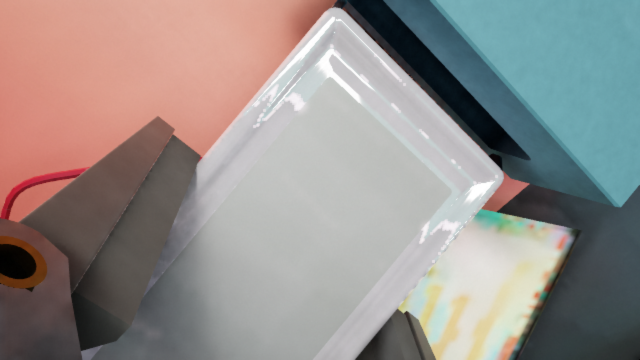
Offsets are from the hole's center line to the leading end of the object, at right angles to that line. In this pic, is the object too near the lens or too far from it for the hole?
Too far

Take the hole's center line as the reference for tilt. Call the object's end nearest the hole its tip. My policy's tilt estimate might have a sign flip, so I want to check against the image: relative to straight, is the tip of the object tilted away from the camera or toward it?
The tip is tilted toward the camera.

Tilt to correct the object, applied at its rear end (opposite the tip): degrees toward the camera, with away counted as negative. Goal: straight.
2°

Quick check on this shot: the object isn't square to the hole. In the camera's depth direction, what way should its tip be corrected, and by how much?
Away from the camera, 2°
